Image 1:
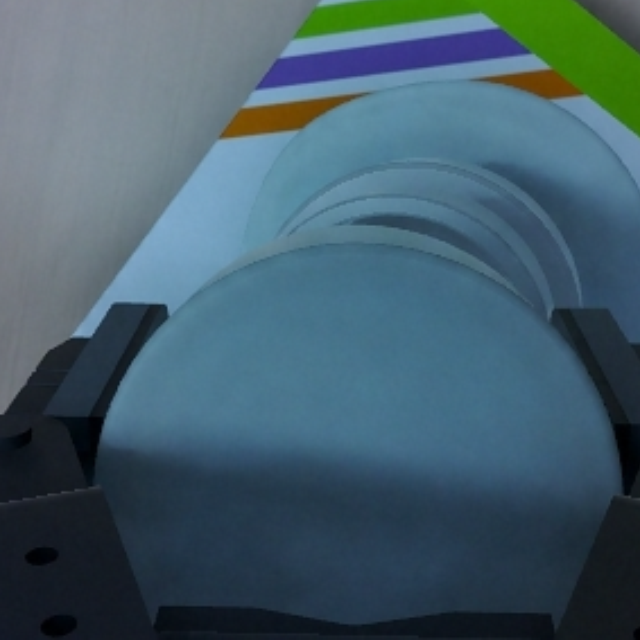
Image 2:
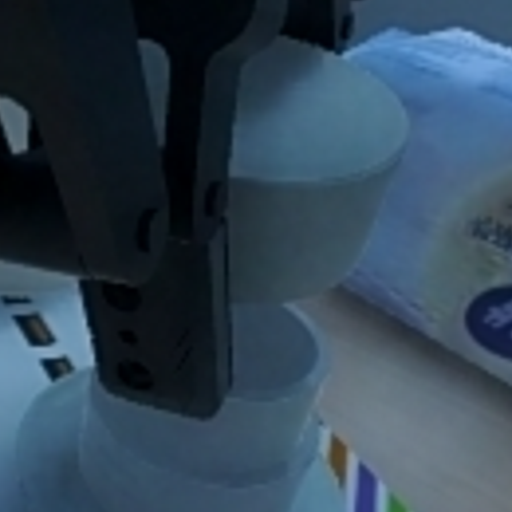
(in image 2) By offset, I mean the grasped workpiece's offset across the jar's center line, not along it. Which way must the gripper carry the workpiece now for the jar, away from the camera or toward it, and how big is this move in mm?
Toward the camera, 1.4 mm.

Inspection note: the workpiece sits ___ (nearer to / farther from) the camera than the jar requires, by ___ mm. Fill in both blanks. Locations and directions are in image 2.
Farther from, 1.4 mm

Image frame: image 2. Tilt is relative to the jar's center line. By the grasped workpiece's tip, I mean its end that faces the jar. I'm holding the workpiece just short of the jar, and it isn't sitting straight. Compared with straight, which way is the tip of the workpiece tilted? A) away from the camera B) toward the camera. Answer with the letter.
A

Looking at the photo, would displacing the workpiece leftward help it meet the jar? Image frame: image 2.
No

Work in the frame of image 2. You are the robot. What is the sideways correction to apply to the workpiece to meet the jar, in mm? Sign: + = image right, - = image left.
+6.6 mm
